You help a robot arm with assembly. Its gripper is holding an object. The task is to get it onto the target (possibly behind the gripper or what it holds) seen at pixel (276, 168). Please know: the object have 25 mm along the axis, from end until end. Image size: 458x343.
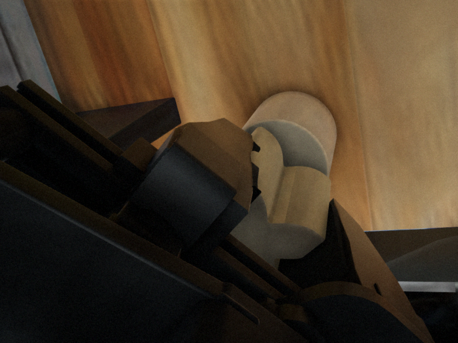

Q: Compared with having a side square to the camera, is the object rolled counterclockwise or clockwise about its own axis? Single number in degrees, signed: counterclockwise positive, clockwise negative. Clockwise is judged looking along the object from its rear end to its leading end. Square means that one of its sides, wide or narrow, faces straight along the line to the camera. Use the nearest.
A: -23
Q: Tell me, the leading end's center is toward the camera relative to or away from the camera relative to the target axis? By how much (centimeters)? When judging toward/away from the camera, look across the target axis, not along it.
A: 0.2 cm away
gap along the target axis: 0.6 cm
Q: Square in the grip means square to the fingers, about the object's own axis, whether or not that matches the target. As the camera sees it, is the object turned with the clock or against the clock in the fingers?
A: against
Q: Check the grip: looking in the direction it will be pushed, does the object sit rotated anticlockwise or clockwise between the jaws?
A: It sits rotated anticlockwise between the jaws.
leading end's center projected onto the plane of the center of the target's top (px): [272, 173]
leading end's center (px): [268, 182]
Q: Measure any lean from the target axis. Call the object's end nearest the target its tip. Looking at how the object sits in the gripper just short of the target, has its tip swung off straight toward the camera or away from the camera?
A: Its tip has swung 3° toward the camera.
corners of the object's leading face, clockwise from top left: [259, 123], [333, 180], [275, 234], [207, 184]
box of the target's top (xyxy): [227, 119, 329, 213]
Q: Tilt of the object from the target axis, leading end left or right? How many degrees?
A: 4° left
